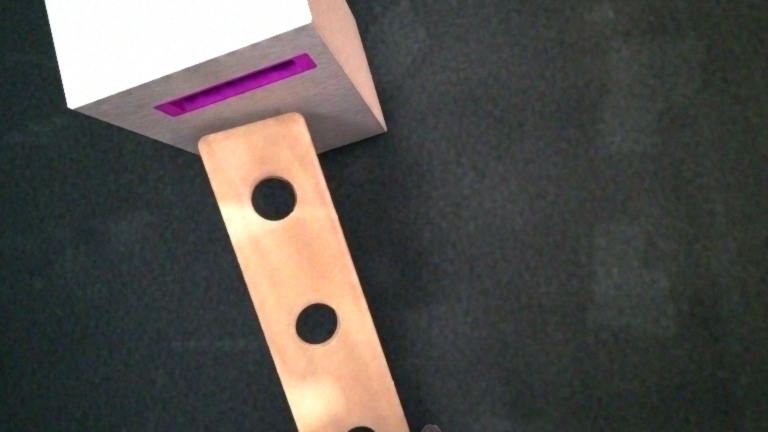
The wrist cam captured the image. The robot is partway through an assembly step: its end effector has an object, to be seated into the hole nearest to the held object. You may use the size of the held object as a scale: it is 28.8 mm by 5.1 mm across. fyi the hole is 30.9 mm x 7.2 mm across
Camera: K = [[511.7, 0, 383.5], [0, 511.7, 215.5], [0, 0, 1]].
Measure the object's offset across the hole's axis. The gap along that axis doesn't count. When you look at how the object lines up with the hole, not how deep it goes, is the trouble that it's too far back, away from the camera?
Yes
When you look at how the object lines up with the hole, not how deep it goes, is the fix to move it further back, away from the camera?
No
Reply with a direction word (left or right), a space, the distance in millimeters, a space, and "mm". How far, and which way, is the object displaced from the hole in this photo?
right 0.7 mm
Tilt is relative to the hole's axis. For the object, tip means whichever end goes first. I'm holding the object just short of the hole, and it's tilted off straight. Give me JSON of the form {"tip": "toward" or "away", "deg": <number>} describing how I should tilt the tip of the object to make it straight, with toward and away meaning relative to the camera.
{"tip": "away", "deg": 9}
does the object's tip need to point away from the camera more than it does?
yes
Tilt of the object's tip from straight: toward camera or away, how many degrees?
Toward, 9°
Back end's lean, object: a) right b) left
a
